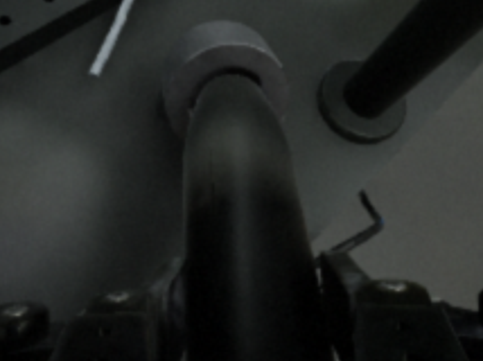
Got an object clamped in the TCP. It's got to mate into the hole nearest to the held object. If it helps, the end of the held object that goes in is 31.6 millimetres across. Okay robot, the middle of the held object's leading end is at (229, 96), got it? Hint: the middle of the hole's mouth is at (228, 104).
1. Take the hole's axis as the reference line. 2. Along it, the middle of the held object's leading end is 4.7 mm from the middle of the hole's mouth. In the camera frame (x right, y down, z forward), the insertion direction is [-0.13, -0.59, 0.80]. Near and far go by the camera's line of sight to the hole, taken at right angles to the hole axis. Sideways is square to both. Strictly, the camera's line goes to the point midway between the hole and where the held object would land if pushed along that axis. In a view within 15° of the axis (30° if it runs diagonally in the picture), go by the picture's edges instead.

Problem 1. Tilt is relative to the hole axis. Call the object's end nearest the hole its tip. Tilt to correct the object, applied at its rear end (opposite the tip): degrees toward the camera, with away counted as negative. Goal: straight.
13.3°
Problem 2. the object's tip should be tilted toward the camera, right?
no
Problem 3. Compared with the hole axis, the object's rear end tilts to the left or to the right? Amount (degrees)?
left, 10.1°
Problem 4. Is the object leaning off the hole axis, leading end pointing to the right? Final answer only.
yes
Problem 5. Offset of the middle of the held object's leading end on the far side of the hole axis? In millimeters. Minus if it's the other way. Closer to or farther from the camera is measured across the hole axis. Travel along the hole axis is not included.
-6
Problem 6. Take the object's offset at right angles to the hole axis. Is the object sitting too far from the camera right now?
No
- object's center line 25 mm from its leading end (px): (234, 143)
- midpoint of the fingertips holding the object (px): (252, 289)
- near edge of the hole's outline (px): (215, 69)
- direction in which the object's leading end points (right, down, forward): [-0.04, -0.79, 0.61]
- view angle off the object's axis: 43.2°
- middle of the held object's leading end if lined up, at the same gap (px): (230, 109)
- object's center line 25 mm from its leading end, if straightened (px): (241, 128)
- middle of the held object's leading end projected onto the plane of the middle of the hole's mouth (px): (227, 91)
